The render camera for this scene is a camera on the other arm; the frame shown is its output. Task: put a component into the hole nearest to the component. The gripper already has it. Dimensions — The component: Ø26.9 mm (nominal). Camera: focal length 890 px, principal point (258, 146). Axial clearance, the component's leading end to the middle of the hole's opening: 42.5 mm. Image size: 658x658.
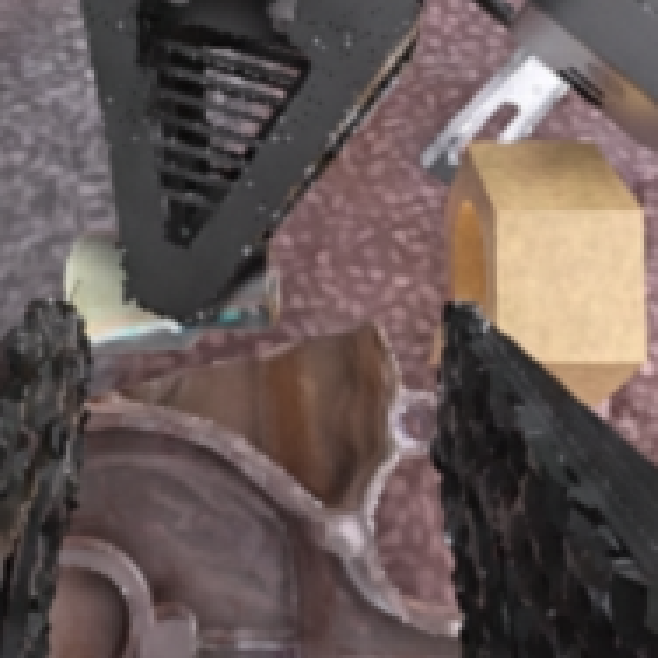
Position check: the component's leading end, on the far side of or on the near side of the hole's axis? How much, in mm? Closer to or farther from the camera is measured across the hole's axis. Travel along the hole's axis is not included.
Hard to tell from this view: somewhere between 12 mm to the near side and 3 mm to the far side. A closer look or another angle would help.
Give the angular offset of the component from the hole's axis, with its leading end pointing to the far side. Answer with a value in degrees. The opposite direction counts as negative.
-9
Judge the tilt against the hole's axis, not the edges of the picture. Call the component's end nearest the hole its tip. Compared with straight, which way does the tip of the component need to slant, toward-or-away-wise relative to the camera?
Away from the camera
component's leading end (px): (273, 284)
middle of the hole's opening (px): (468, 273)
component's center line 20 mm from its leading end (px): (184, 287)
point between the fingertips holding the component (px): (177, 304)
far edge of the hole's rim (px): (453, 273)
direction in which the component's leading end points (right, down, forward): [0.99, -0.06, -0.16]
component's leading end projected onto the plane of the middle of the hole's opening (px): (468, 283)
